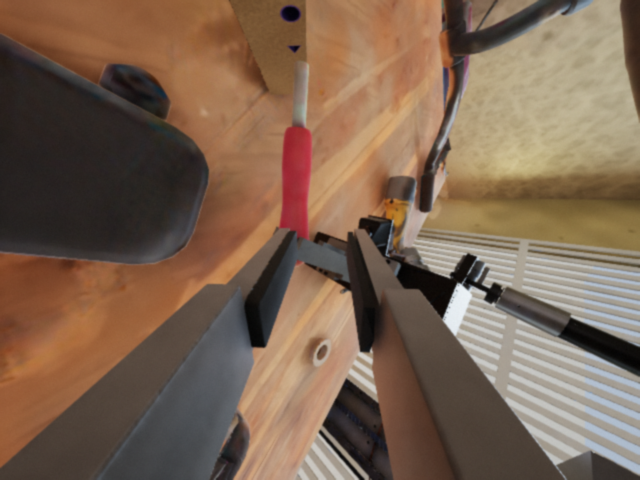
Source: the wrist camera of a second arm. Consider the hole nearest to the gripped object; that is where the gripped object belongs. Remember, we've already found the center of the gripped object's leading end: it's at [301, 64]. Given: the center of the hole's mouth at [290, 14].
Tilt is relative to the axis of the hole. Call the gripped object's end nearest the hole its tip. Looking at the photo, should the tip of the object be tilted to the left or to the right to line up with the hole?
To the left.
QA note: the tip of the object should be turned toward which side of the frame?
Left
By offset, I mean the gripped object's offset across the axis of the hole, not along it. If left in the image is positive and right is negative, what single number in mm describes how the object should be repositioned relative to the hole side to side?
+4 mm
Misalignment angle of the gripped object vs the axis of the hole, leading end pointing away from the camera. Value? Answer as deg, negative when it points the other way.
0.7
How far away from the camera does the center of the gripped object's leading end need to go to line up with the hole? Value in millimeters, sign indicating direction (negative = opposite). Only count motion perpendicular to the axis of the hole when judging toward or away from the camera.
-1
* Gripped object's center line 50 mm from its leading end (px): [296, 165]
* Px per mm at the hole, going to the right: 2.0
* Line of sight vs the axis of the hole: 57.7 degrees
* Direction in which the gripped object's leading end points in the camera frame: [0.08, -0.96, -0.27]
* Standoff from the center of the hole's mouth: 20 mm
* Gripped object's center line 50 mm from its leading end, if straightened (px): [308, 165]
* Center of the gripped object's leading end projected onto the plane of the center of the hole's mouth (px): [298, 15]
